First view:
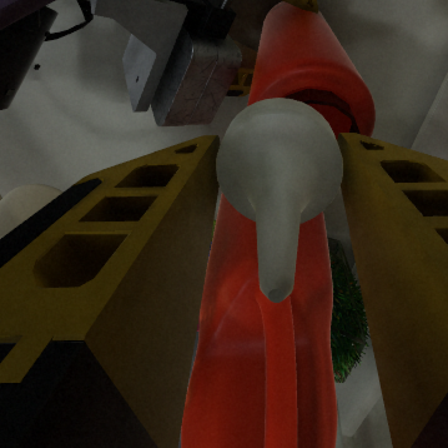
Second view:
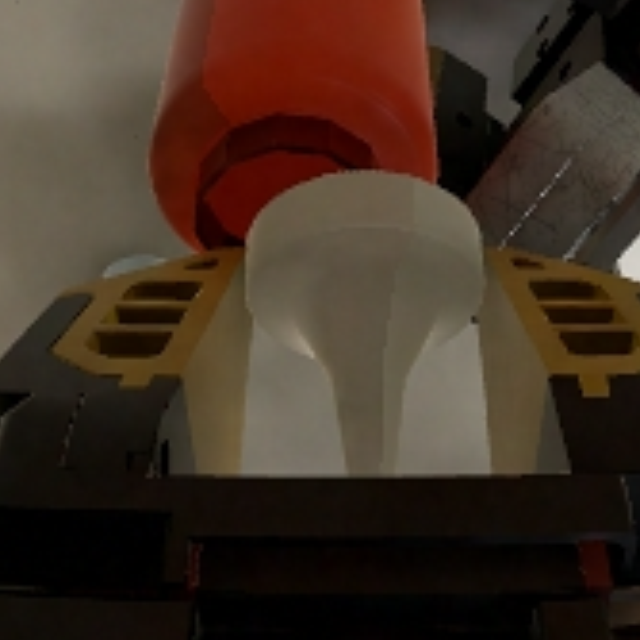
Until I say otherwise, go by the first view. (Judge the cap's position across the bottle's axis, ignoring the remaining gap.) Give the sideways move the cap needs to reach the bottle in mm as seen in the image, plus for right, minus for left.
+12.8 mm

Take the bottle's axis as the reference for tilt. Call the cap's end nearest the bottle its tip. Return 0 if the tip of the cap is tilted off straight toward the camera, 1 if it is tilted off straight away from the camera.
1

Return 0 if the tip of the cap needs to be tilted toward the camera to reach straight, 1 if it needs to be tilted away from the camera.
0

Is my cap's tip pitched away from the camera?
Yes.
